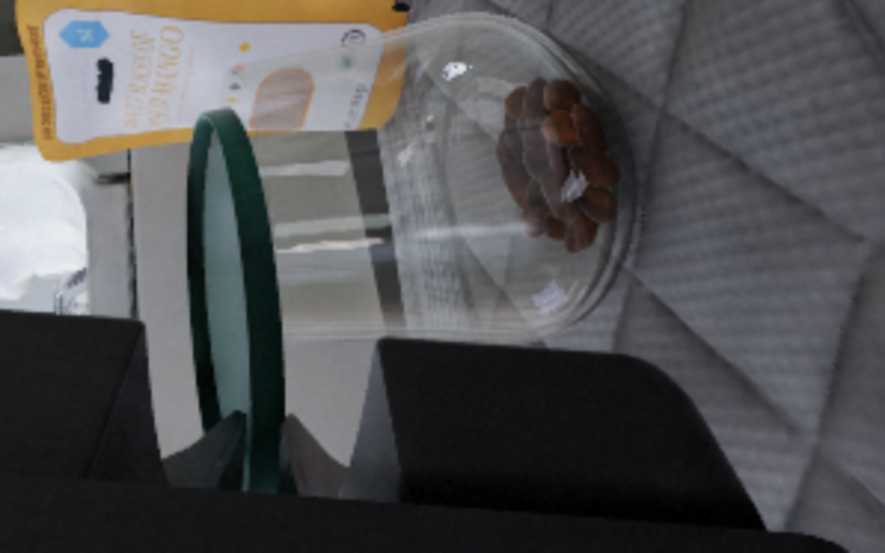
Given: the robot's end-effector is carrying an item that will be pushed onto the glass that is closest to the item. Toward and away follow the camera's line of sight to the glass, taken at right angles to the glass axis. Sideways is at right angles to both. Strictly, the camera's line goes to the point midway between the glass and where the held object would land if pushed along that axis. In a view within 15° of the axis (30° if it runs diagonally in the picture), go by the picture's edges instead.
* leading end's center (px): (236, 291)
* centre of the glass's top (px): (239, 197)
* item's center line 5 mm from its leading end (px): (216, 294)
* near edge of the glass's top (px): (266, 184)
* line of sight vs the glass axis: 79.9 degrees
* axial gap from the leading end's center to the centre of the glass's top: 4.0 mm
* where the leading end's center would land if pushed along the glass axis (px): (251, 289)
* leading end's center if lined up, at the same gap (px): (224, 199)
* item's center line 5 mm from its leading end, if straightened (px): (216, 294)
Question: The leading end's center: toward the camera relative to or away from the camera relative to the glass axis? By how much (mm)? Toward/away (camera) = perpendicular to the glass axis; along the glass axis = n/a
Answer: Unclear from this view: probably between 13.0 mm toward and 5.0 mm away. I'd look again from closer, or from another side.
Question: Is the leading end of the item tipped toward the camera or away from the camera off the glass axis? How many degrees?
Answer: away, 1.0 degrees
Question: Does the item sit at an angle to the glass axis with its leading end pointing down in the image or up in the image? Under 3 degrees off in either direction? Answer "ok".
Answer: ok
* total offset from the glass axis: 22.7 mm
